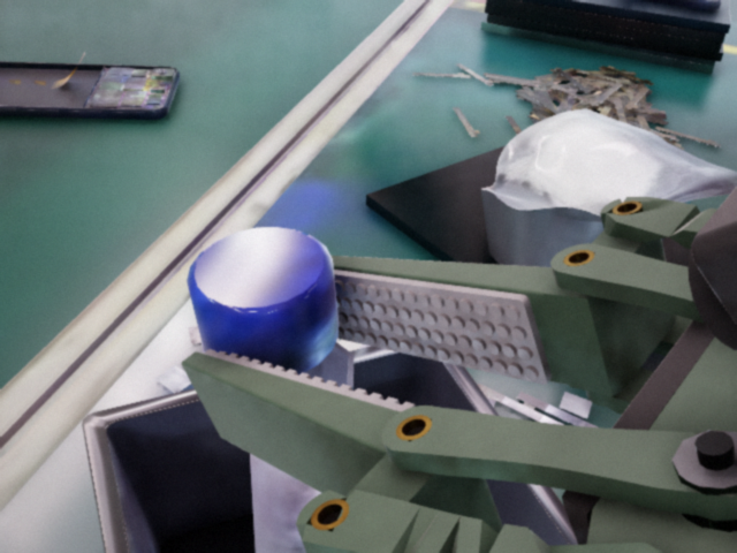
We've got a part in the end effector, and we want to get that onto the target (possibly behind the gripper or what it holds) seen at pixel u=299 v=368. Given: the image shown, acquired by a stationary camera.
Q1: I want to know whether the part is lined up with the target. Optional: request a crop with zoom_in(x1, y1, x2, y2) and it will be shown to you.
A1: zoom_in(120, 200, 370, 450)
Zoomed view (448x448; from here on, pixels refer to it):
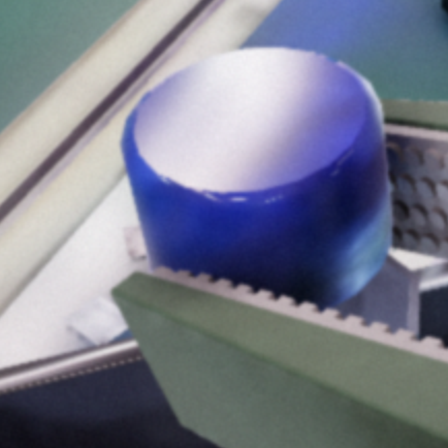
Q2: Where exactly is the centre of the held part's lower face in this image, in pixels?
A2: [271, 236]
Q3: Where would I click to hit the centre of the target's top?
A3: [322, 300]
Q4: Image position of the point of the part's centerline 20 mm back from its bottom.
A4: [252, 125]
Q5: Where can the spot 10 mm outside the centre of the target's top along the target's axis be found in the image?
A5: [322, 245]
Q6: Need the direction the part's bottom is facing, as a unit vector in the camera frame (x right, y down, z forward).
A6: [0.05, 0.77, 0.63]
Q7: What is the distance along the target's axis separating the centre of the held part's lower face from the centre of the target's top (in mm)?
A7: 4.1 mm
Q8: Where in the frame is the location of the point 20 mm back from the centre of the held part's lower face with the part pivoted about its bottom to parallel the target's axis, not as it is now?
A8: [267, 121]
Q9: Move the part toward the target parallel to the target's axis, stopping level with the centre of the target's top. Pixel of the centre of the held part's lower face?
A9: [271, 258]
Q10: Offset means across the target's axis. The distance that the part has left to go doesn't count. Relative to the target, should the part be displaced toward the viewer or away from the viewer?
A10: Toward the viewer
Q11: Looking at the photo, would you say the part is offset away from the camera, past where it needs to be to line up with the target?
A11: Yes
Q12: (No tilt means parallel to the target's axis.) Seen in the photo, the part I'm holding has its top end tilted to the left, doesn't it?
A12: Yes
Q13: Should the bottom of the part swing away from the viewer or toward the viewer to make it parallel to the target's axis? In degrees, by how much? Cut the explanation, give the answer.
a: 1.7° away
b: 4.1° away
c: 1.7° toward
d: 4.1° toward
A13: c
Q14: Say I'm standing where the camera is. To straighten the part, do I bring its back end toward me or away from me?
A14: Away
